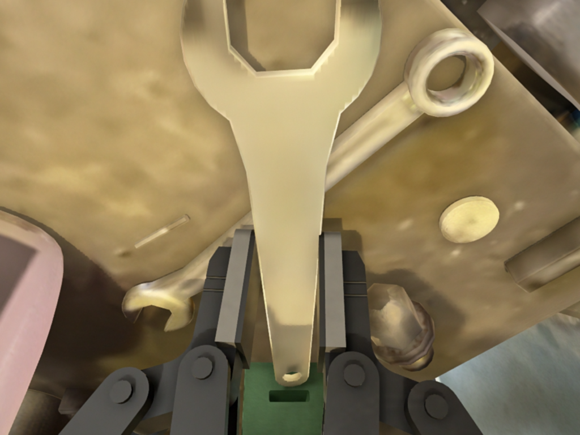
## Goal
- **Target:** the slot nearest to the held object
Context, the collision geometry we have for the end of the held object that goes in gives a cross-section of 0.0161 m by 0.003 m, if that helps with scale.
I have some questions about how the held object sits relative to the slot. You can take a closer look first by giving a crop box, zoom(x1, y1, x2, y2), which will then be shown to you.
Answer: zoom(240, 310, 340, 410)
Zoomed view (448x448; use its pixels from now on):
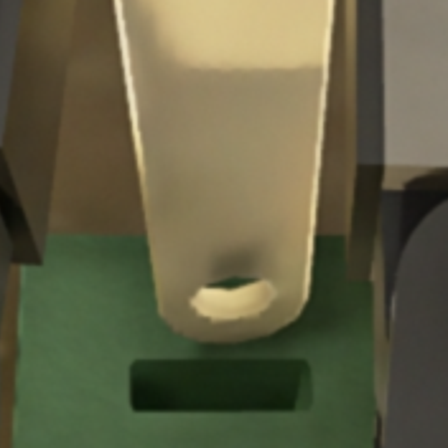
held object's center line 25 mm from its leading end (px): x=230, y=204
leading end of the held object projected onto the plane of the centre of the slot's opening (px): x=232, y=336
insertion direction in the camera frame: [-0.06, 0.74, 0.67]
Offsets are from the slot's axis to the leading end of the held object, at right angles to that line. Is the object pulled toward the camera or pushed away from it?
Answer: pushed
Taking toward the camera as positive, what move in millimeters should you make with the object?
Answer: 5.1 mm
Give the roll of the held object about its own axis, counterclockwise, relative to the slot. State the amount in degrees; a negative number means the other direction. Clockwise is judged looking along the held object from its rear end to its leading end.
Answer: 4
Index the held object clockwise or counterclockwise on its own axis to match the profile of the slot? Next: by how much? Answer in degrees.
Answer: clockwise, 4°
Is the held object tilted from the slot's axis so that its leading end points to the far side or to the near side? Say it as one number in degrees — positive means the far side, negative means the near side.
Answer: 0
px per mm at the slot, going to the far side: 9.9
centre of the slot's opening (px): x=220, y=385
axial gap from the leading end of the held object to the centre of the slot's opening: 1.3 mm
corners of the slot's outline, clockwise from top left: x=129, y=359, x=310, y=358, x=313, y=411, x=129, y=412
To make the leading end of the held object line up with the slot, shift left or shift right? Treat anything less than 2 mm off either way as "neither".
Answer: neither
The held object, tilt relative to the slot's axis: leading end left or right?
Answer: right
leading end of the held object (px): x=233, y=331
